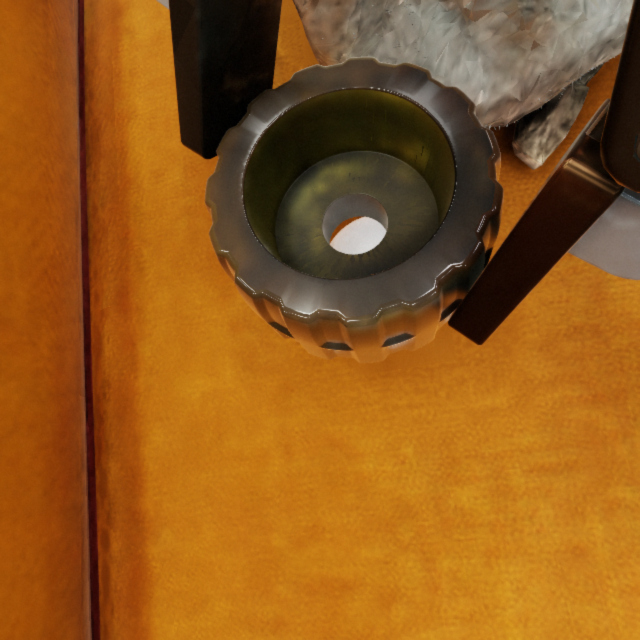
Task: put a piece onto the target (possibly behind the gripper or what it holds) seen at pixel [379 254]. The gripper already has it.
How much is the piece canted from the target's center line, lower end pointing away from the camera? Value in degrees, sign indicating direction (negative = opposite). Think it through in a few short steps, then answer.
If it were straight, the piece would be seen about 22° from end-on
It's seen about 24° from end-on
Its top leans 24 - 22 = 2° away from the camera, so its lower end points toward the camera
So: -2
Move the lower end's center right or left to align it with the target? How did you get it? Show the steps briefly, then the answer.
Lower end at (359, 245), target at (379, 254)
Gap along the axis ≈ 8.5 mm
Pushed straight on, it lands at (361, 256)
Its miss has a component of 18.1 px left
Scale that way ≈ 3.67 px/mm
Offset = 18.1 / 3.67 = 4.9 mm
So: right
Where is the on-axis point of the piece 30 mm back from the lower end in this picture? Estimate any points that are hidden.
(346, 182)
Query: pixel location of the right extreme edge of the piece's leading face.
(482, 226)
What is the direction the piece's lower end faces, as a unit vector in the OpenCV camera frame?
[0.17, 0.25, 0.95]
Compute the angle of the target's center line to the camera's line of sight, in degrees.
20°
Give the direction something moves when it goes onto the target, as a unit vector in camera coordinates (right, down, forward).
[0.15, 0.21, 0.97]
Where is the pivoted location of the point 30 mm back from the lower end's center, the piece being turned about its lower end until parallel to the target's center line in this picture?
(348, 187)
